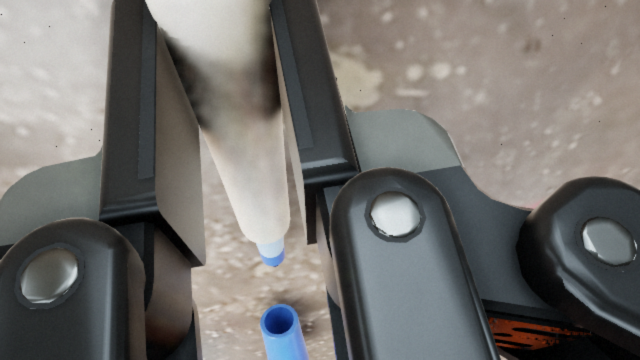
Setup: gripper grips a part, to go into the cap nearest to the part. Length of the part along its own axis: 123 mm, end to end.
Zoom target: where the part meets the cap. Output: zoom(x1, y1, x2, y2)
zoom(170, 160, 370, 360)
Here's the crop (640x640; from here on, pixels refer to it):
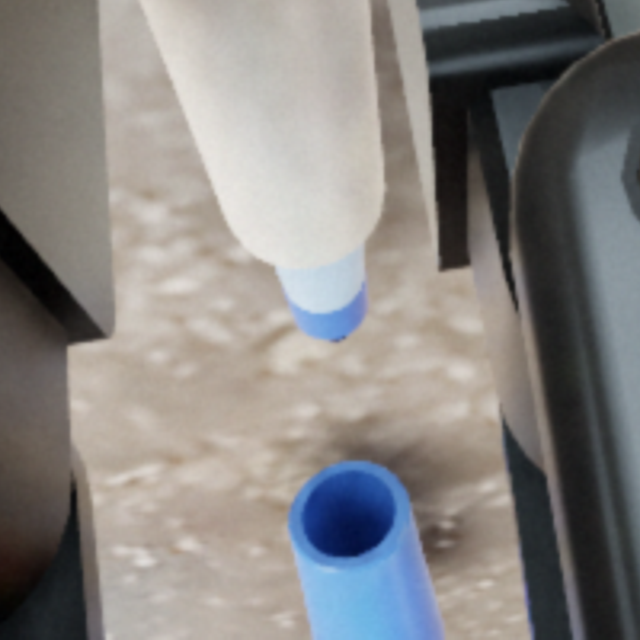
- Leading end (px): [337, 334]
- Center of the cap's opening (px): [348, 513]
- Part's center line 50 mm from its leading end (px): [268, 38]
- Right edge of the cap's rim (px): [395, 499]
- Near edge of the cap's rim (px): [358, 556]
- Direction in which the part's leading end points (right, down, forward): [0.01, 0.59, 0.80]
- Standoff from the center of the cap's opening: 34 mm
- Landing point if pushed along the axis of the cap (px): [375, 506]
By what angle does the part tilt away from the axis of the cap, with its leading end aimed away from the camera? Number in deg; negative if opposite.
13
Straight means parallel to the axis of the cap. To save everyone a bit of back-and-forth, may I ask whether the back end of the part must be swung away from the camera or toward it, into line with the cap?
Away
